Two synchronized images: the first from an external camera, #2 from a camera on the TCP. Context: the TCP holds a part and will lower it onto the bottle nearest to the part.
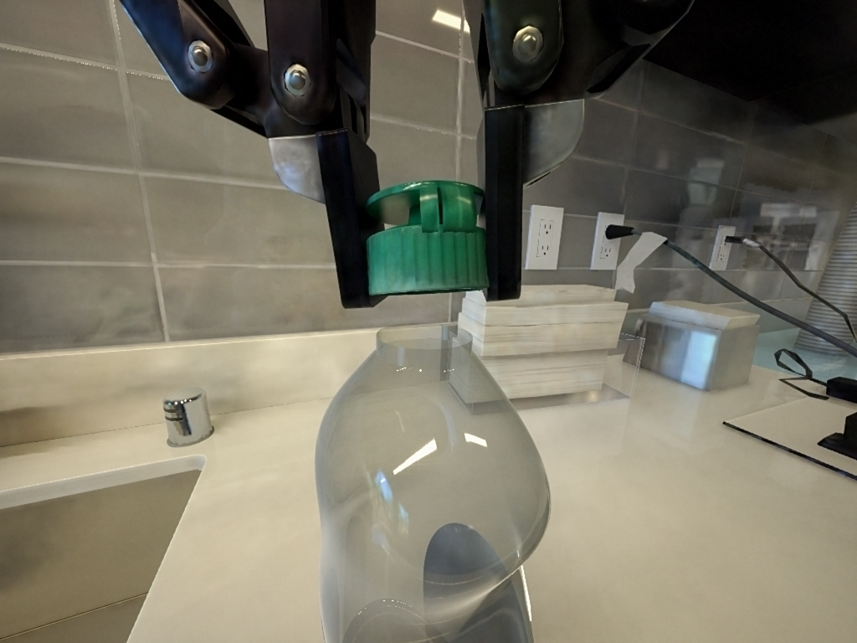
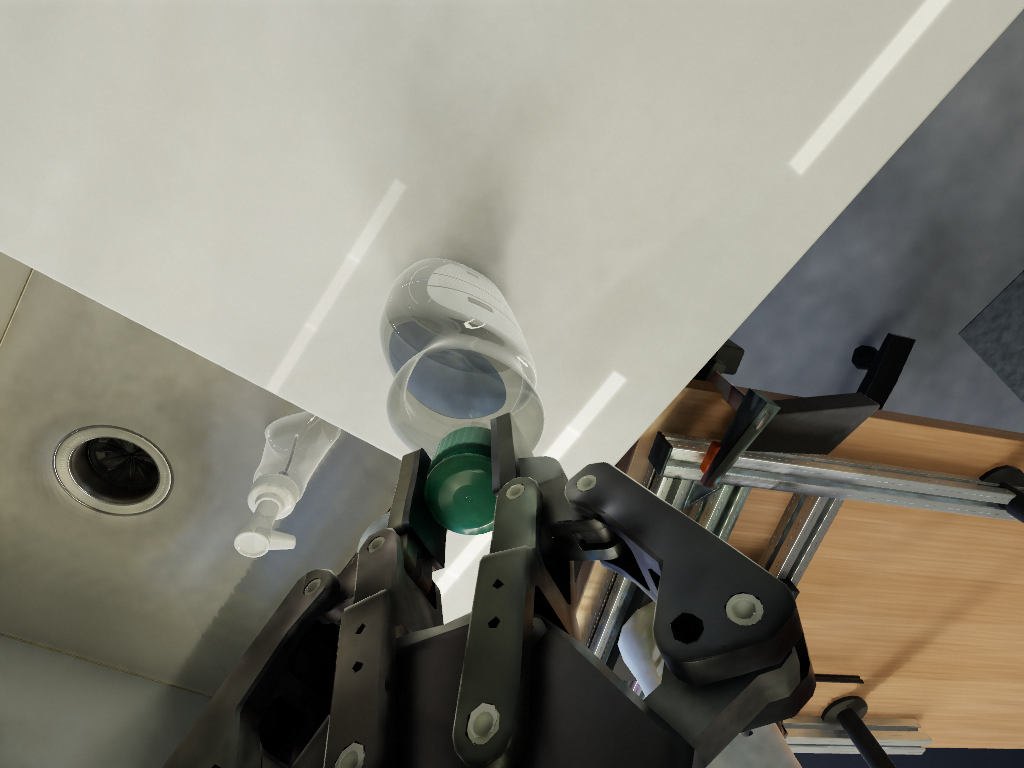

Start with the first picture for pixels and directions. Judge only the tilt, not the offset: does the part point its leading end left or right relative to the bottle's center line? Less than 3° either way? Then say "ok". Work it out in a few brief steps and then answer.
Leading end at [431, 292]
20 mm back along its center line: [427, 207]
If it were straight, that would be at [434, 203]
The difference has a component of 7.3 px left
At about 4.35 px/mm, that's 7.3 / 4.35 = 1.7 mm
Its back end leans asin(1.7 / 20) = 5° that way, so its leading end points right
=> Right
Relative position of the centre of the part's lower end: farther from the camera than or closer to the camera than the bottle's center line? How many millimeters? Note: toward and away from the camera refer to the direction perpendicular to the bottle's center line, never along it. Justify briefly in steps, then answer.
The first picture: leading end at [431, 292], bottle at [424, 350]
The second picture: leading end at [475, 465], bottle at [471, 448]
Let g be the gap along the axis, d the offset away from the first picture's camera, and s the offset to the right in the first picture
s ≈ 1.4 mm
In the first picture it looks 14.0 mm out along the axis: 0.95 g + 0.32 d = 14.0
In the second picture it looks 5.8 mm out along the axis: 0.53 g - 0.76 d - 0.38 s = 5.8
Solving: g = 14.2 mm, d = 1.6 mm
=> Farther, 1.6 mm
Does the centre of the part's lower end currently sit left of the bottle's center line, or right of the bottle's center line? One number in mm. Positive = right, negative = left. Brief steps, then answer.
Leading end at [431, 292], bottle at [424, 350]
Gap along the axis ≈ 14.3 mm
Pushed straight on, it lands at [430, 349]
Its miss has a component of 5.7 px right
Scale that way ≈ 4.04 px/mm
Offset = 5.7 / 4.04 = 1.4 mm
=> 1.4
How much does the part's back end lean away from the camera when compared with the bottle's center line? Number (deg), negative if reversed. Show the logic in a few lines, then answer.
Leading end at [431, 292]
20 mm back along its center line: [427, 207]
If it were straight, that would be at [434, 203]
The difference has a component of 2.1 px farther from the camera
At about 0.64 px/mm, that's 2.1 / 0.64 = 3.3 mm
Its back end leans asin(3.3 / 20) = 9° that way, so its leading end points closer to the camera
=> 9
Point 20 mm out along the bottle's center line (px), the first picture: [426, 268]
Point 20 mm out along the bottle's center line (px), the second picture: [475, 480]
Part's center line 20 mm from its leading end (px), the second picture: [469, 495]
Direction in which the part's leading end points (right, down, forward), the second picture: [0.03, -0.33, 0.94]
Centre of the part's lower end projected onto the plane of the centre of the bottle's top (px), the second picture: [472, 444]
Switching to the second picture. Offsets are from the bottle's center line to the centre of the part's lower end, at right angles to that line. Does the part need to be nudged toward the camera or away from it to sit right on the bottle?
Away from it
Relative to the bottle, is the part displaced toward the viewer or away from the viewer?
Toward the viewer
